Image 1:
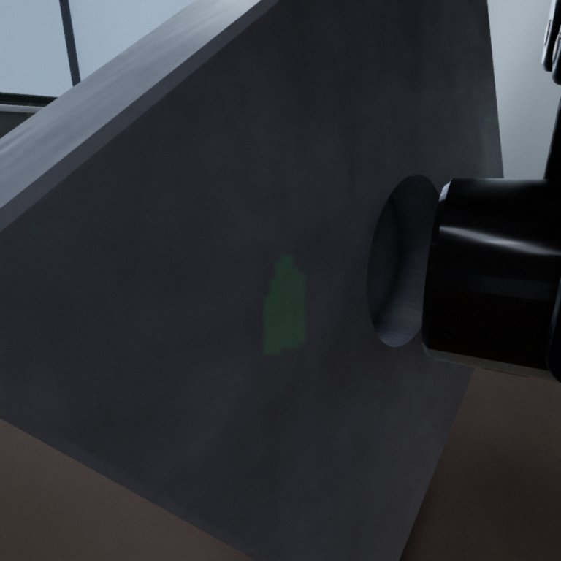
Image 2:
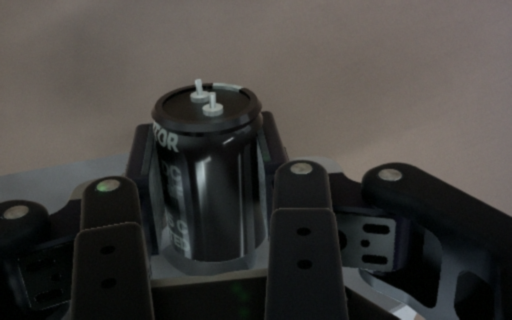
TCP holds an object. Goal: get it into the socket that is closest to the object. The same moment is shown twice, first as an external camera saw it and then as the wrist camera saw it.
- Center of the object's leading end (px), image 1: (437, 269)
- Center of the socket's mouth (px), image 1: (411, 262)
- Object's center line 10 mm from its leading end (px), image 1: (503, 275)
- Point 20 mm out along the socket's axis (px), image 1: (537, 278)
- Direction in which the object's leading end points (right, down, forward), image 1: [-0.89, -0.12, 0.44]
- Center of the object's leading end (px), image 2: (218, 233)
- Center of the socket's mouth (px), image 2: (209, 246)
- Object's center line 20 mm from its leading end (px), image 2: (213, 177)
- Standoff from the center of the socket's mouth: 5 mm
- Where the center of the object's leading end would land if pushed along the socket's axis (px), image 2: (215, 246)
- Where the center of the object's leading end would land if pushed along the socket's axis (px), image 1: (407, 265)
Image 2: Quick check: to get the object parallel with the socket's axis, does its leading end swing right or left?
Left
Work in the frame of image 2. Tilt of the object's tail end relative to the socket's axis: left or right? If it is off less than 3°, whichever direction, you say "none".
Left
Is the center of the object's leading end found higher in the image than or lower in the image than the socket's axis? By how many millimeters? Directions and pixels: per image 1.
Lower, 1 mm
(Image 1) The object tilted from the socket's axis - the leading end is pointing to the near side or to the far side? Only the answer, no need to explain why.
Near side
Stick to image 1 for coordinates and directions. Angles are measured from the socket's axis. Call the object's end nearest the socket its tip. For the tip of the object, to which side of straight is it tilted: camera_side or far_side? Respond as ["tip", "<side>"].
["tip", "camera_side"]
